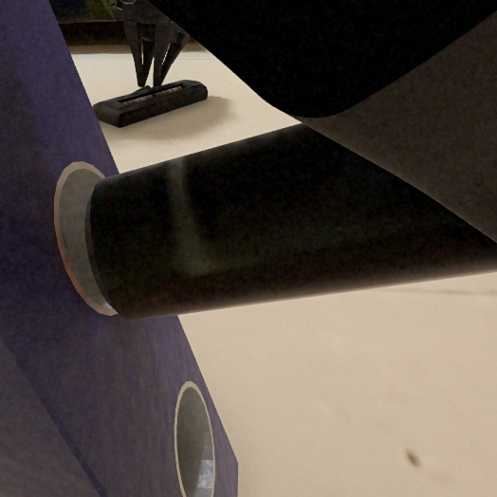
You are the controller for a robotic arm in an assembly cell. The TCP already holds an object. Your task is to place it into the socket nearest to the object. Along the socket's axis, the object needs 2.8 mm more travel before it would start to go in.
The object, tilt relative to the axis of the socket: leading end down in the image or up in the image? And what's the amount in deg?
up, 1°
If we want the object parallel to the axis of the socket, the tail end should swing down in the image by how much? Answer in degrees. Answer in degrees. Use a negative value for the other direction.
-1
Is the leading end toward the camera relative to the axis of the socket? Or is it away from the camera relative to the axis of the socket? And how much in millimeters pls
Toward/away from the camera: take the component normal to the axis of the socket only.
toward, 3.0 mm
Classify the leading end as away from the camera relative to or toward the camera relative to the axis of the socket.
toward
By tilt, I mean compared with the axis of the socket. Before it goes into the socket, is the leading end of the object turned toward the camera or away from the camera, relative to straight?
toward
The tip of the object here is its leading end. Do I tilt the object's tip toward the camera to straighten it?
No.
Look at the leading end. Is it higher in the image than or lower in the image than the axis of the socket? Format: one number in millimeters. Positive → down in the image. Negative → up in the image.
2.5
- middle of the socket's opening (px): (101, 236)
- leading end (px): (111, 250)
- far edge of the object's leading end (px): (131, 243)
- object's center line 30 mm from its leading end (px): (319, 207)
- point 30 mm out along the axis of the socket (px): (292, 188)
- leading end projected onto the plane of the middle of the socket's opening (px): (96, 253)
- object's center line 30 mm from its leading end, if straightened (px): (321, 201)
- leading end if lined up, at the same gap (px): (115, 233)
